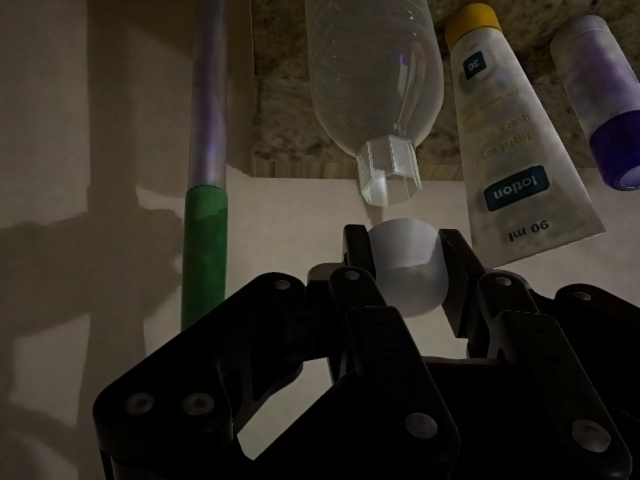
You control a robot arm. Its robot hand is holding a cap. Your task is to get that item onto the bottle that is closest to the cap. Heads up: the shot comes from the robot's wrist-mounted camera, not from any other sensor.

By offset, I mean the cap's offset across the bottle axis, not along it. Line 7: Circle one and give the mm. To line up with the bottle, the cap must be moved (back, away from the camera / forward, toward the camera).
Back, away from the camera, 1.8 mm
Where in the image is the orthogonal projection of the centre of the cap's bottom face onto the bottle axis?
[400, 250]
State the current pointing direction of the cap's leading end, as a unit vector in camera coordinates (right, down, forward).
[0.01, -0.70, 0.71]
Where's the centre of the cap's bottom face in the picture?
[400, 247]
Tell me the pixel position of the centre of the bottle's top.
[391, 190]
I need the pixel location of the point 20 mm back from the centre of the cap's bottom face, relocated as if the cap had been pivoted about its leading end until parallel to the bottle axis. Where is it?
[408, 299]
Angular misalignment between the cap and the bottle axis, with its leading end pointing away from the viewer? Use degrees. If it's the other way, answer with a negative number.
+14.8
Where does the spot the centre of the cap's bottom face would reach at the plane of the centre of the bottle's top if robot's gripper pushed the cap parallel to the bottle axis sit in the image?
[391, 188]
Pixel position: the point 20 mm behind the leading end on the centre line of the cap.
[406, 291]
